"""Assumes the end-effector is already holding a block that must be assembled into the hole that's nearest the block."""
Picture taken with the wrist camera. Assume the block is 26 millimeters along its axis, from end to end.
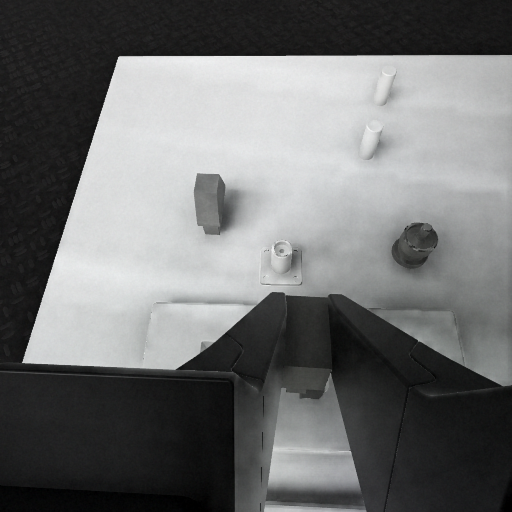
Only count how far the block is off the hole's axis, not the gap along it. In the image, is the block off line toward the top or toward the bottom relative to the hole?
Toward the bottom
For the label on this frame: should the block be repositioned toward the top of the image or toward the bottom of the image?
Top
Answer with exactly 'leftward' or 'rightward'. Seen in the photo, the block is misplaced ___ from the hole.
leftward
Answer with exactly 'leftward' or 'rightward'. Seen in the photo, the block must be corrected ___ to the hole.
rightward
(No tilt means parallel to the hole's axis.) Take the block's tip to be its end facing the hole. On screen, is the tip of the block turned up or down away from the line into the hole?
down
